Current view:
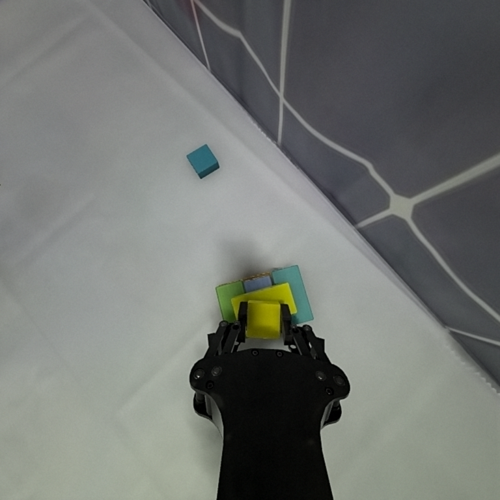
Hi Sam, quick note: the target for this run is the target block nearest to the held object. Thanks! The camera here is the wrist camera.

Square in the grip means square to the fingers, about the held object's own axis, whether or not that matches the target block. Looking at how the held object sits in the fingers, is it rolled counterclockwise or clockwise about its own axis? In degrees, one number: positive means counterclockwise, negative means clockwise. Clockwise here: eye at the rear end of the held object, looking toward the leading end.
-1
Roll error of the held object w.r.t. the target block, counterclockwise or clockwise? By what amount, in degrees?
clockwise, 19 degrees
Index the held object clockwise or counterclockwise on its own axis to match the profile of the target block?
counterclockwise
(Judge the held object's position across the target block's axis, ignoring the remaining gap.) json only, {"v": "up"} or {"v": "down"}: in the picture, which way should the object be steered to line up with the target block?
{"v": "up"}
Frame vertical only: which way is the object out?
Toward the bottom
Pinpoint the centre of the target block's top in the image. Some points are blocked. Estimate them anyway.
[263, 305]
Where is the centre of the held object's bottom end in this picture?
[262, 316]
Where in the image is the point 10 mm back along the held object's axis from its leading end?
[263, 319]
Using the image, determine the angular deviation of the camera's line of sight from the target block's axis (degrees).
9 degrees
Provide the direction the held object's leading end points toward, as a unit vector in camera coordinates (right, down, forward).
[0.02, 0.09, 1.00]
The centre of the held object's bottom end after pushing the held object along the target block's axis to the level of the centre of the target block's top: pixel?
[262, 316]
